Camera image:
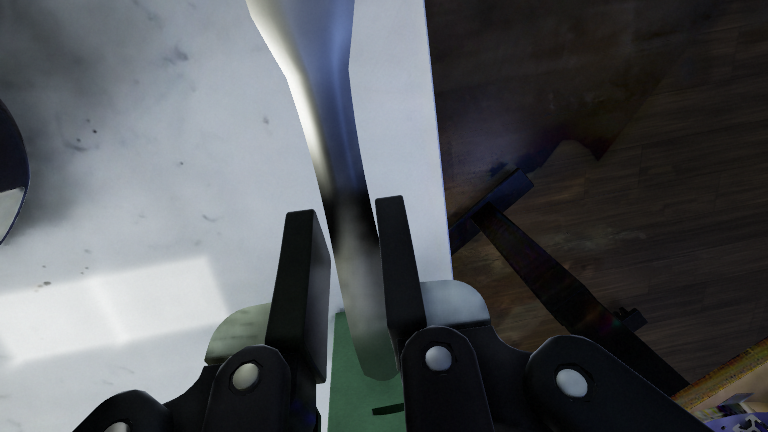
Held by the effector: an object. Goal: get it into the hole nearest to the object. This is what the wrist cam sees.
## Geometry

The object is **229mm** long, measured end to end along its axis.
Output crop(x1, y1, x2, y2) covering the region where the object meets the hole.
crop(290, 172, 550, 432)
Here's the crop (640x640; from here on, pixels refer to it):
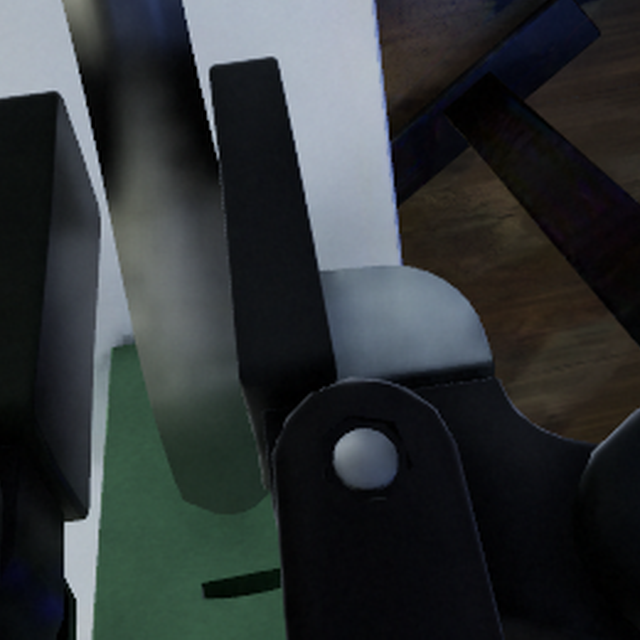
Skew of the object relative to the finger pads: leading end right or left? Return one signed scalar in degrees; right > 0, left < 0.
0
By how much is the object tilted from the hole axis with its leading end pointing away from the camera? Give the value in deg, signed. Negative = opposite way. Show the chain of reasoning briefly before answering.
If it were straight, the object would be seen about 44° from end-on
It's seen about 29° from end-on
Its tail end leans 44 - 29 = 15° closer to the camera, so its leading end points farther from the camera
Answer: +15
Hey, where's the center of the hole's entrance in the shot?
[253, 583]
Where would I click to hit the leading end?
[235, 506]
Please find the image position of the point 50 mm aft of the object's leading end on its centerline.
[190, 308]
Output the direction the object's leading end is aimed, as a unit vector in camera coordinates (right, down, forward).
[0.12, 0.79, 0.60]
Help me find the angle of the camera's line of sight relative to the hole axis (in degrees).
40°
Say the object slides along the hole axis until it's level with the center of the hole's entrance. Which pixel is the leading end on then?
[251, 589]
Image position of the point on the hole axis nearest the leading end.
[236, 500]
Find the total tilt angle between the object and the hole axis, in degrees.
15°
